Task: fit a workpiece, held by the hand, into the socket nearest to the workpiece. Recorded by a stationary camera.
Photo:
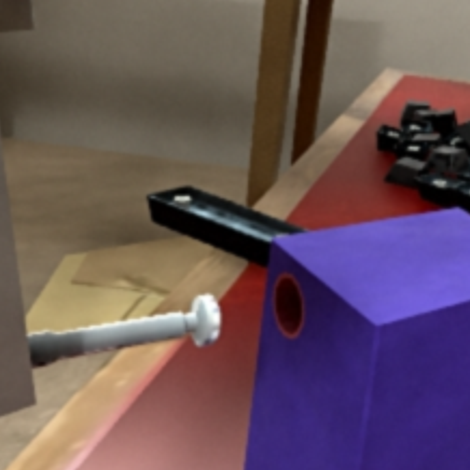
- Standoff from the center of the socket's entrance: 13 mm
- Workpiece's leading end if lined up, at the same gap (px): (204, 324)
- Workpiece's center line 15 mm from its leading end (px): (92, 340)
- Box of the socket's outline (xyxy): [274, 277, 302, 333]
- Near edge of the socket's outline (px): (301, 302)
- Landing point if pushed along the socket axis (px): (297, 299)
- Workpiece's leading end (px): (213, 318)
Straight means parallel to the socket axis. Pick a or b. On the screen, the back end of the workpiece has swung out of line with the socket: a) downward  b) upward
b
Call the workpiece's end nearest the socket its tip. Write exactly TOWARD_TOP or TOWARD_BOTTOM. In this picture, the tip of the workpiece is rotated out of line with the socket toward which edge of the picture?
TOWARD_BOTTOM
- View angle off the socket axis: 65.2 deg
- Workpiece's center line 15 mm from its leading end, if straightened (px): (93, 346)
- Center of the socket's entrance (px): (288, 305)
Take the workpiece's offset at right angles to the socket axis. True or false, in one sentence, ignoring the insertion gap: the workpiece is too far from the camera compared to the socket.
False, it is not too far from the camera.
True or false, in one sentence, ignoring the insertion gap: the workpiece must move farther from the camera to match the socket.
True, it must move farther from the camera.
